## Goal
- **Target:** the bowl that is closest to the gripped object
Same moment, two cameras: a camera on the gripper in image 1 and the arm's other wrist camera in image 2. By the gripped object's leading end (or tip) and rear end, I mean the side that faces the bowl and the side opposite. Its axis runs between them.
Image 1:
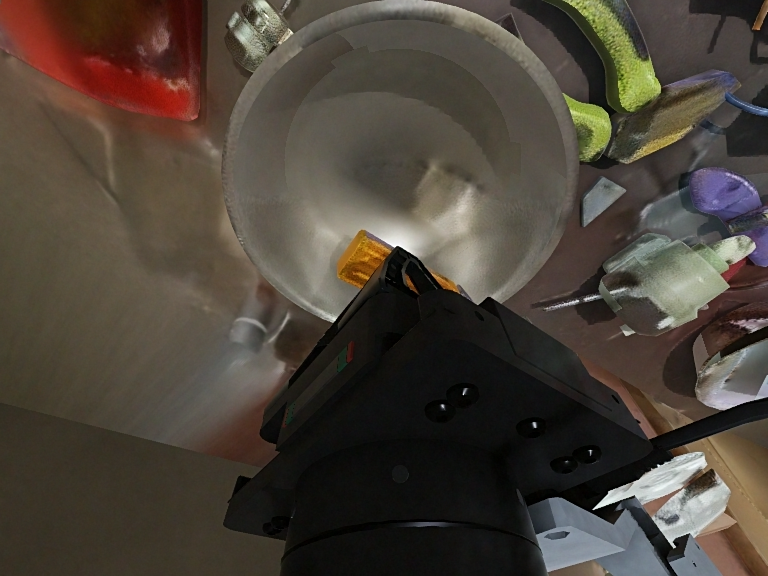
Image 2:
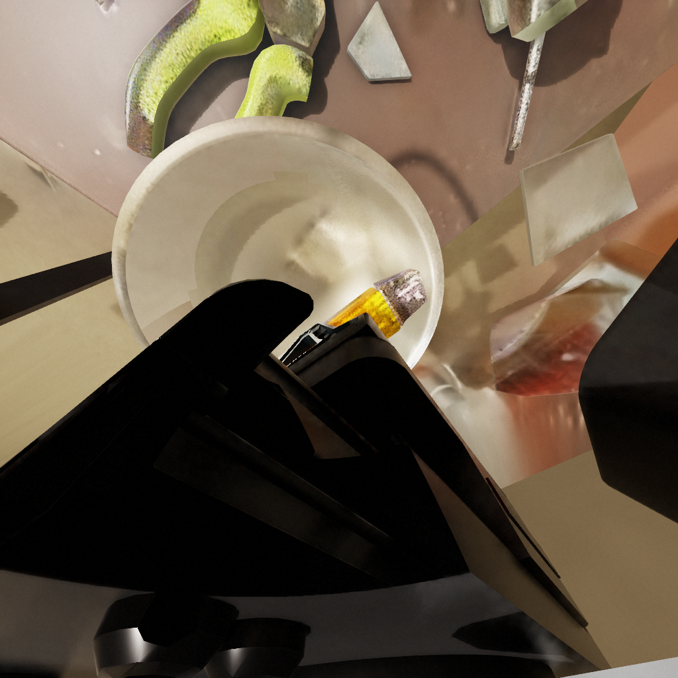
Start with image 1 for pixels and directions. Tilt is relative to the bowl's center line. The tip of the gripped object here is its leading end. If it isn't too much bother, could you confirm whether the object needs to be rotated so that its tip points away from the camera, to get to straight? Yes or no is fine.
No

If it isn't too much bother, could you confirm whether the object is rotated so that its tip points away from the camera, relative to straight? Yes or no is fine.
Yes

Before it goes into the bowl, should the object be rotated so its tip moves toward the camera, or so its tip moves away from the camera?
It should be rotated so its tip moves toward the camera.

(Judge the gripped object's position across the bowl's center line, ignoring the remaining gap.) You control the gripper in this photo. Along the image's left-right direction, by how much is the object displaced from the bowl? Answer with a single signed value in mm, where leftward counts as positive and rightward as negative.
-7.5 mm

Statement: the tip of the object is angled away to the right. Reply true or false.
false

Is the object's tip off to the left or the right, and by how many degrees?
The left, 10°

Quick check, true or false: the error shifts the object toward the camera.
False
